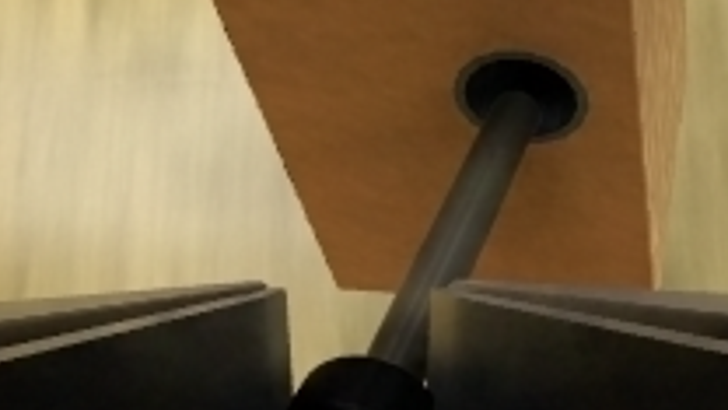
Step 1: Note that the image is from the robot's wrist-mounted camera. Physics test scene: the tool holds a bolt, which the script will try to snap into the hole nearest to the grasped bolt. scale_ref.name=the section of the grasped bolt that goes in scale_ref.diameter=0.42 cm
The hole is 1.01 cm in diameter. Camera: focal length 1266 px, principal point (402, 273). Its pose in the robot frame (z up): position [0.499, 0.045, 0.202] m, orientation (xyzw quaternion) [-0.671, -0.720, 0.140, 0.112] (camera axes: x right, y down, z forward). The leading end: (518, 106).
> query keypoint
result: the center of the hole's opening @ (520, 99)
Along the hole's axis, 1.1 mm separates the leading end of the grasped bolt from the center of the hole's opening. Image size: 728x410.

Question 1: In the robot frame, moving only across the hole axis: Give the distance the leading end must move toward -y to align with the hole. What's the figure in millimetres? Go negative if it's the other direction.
0.0
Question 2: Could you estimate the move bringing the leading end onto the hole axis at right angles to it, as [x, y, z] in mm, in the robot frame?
[0.1, 0.0, -0.3]
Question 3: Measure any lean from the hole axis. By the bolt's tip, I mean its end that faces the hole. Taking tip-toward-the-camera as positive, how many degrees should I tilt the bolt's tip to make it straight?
20 degrees
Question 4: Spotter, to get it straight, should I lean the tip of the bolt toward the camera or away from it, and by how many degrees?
Toward the camera, 20°
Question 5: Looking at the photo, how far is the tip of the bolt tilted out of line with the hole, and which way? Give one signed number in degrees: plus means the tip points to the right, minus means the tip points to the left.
7°
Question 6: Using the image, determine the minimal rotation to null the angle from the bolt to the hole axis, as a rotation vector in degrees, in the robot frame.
[2, 20, 6]
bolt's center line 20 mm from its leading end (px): (461, 228)
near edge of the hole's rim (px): (528, 60)
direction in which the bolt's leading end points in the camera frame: [0.29, -0.56, 0.77]
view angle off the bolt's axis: 30°
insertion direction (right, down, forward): [0.21, -0.82, 0.53]
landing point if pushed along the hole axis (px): (520, 97)
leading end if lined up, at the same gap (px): (518, 108)
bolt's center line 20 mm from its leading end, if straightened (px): (477, 294)
